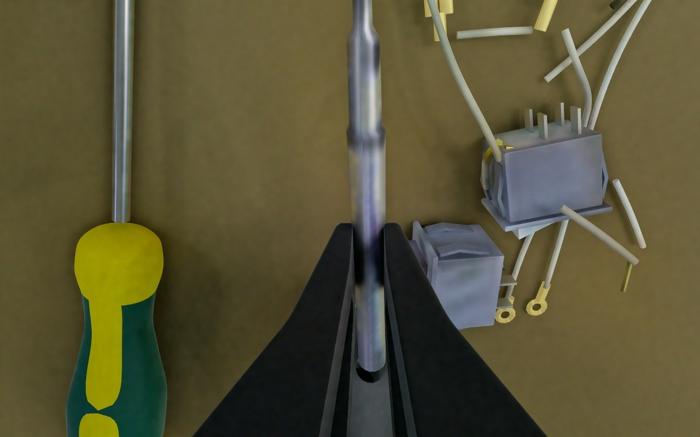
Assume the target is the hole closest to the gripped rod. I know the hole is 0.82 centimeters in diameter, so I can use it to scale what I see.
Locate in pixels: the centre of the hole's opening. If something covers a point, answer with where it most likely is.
(370, 367)

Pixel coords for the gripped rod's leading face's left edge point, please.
(358, 363)

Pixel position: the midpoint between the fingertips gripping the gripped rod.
(368, 241)

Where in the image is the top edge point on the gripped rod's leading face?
(371, 351)

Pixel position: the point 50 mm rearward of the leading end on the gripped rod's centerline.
(368, 213)

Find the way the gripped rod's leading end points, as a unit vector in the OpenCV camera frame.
[0.05, 0.79, 0.61]

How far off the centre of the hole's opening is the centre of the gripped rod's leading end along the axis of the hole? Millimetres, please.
4.7 mm

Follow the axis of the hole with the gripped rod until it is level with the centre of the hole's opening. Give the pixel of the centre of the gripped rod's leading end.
(369, 366)

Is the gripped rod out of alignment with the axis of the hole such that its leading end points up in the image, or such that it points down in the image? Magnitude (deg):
Down, 22 deg

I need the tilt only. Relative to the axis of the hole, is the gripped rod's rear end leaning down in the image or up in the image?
Up

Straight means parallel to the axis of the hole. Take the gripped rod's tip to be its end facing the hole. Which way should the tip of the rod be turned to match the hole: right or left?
Left
